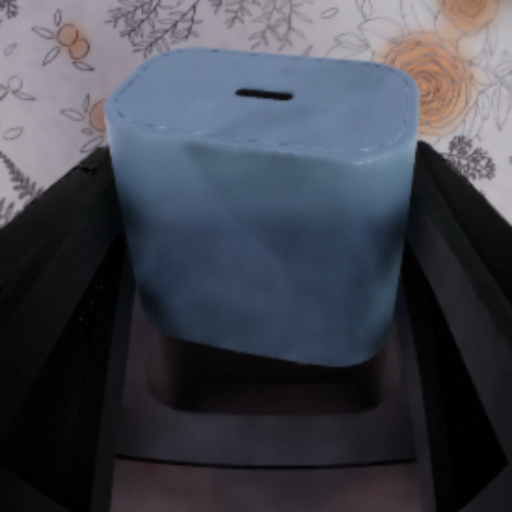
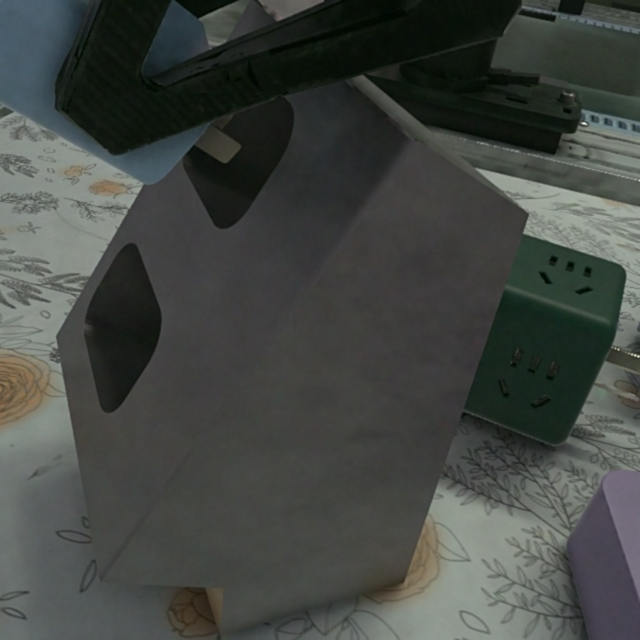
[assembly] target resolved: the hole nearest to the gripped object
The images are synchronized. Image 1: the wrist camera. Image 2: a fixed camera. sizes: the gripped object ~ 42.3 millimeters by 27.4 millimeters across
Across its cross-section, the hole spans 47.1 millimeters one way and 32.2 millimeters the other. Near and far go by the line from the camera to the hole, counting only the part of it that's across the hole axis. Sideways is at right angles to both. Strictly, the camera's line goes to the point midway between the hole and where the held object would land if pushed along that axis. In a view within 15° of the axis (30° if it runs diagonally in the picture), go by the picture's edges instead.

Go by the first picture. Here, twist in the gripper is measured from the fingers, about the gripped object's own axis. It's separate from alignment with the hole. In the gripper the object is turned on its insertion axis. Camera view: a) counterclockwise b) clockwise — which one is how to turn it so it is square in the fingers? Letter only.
a
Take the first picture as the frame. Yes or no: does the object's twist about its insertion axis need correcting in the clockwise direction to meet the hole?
No
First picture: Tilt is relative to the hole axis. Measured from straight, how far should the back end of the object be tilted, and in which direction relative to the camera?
6°, away from the camera
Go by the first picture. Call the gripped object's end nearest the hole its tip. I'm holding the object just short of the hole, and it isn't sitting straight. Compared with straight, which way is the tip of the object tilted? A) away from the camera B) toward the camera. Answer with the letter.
A
